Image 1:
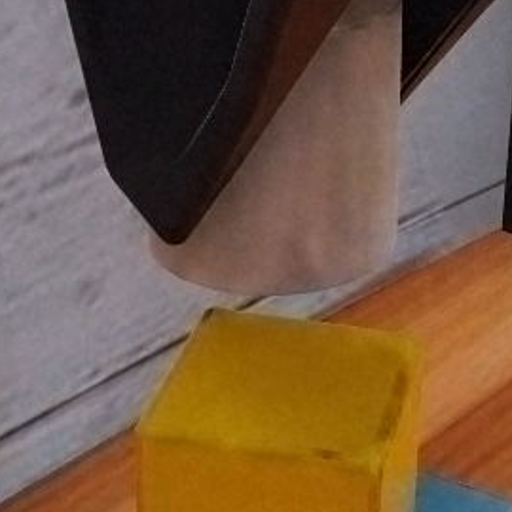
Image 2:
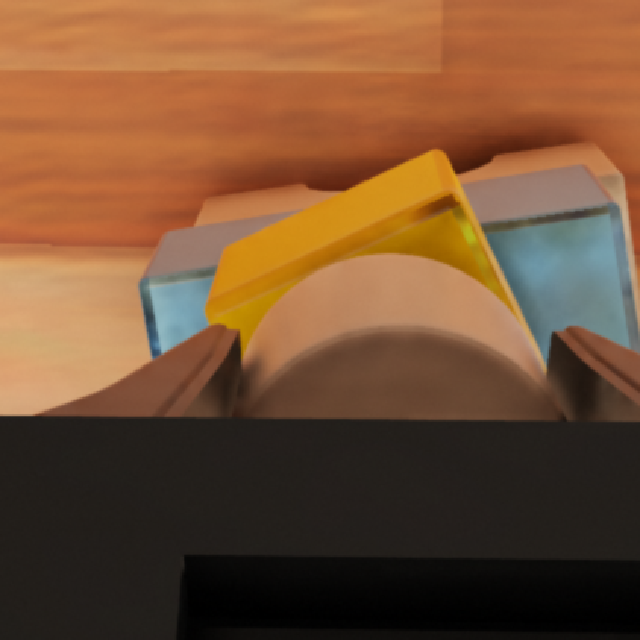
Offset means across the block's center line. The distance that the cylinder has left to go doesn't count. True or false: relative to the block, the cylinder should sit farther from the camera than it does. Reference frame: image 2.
True

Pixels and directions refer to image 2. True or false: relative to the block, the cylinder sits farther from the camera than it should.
False

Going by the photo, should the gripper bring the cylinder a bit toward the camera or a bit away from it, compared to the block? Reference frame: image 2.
A bit away from the camera, 2.3 mm.

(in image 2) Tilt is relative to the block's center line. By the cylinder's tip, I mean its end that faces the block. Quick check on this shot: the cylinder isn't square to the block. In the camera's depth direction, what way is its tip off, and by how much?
Away from the camera, 2°

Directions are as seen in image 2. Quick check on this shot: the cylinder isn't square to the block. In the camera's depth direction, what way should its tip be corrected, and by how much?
Toward the camera, 2°
